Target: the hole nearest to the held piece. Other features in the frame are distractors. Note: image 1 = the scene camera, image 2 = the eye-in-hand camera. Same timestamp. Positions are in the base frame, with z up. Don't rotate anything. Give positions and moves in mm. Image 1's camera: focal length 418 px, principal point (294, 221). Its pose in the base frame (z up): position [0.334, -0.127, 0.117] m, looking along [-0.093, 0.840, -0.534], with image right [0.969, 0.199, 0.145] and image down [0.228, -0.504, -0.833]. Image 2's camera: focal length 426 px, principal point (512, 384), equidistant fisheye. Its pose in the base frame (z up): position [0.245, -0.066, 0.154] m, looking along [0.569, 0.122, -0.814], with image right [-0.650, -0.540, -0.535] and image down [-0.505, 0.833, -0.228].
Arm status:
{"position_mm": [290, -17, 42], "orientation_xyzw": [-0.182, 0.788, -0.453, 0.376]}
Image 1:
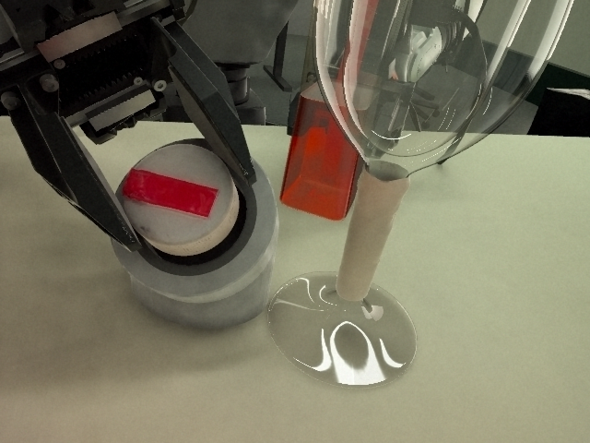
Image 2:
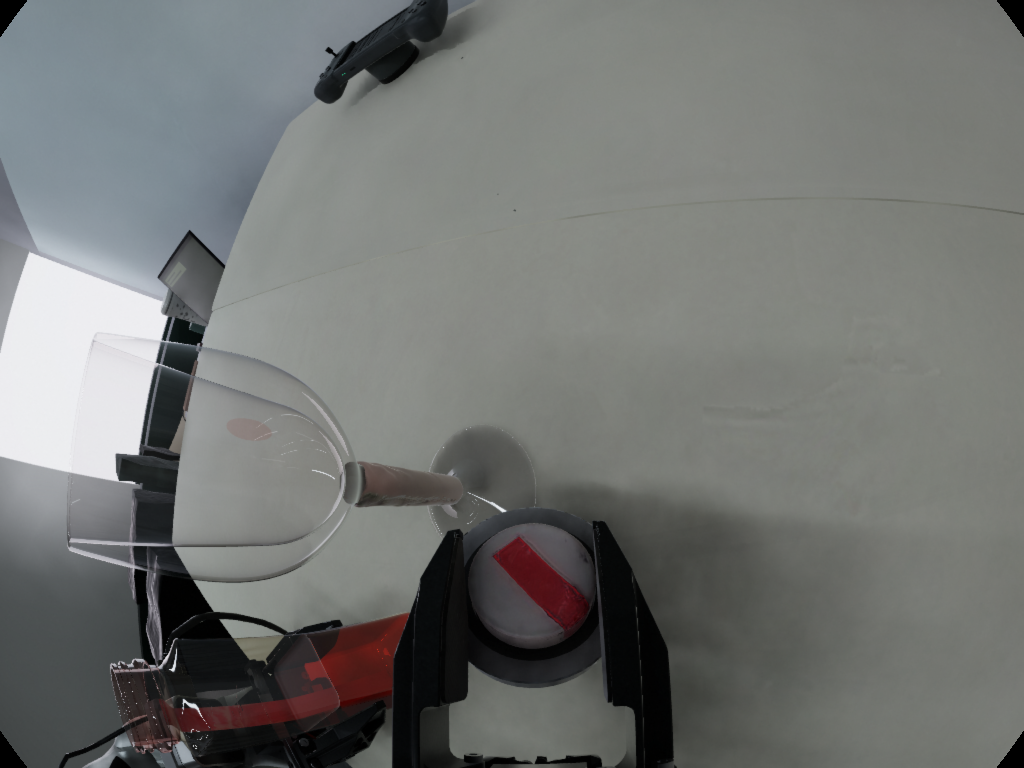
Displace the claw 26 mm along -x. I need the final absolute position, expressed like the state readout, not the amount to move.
[264, -17, 42]

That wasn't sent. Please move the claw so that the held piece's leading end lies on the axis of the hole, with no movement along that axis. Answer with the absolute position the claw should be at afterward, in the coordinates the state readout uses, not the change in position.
[291, -18, 41]
